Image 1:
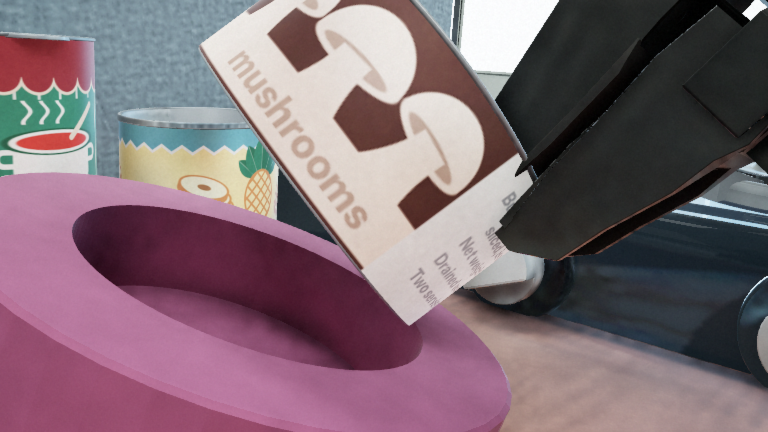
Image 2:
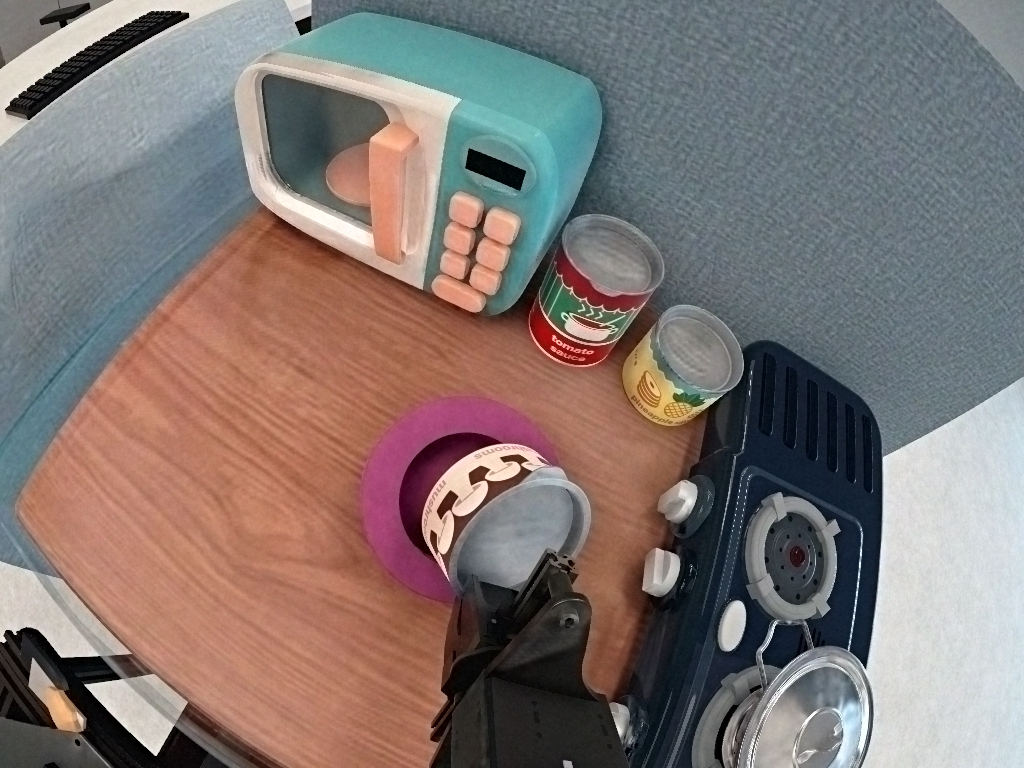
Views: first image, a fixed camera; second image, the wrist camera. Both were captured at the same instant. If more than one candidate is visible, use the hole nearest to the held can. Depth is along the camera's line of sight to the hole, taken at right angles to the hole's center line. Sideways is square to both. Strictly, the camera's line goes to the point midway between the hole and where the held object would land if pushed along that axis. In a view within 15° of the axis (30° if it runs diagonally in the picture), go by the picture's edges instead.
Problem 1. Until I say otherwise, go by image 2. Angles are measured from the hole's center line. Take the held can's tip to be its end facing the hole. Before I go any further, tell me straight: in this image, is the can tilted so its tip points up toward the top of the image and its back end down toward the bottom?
Yes

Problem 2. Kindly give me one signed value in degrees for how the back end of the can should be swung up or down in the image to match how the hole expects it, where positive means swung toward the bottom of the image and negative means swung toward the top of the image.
-23°

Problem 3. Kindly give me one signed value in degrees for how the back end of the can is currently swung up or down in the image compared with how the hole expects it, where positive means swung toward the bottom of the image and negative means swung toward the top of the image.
+23°

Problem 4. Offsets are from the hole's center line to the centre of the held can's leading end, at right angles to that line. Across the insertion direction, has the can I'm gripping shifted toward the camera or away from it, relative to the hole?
It has shifted away from the camera.

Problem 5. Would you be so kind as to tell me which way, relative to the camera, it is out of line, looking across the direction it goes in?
Away from the camera

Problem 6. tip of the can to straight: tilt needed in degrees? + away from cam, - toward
+23°

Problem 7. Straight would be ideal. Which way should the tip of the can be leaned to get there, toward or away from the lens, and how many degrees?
Away from the lens, 23°

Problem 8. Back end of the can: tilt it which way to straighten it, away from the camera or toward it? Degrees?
Toward the camera, 23°
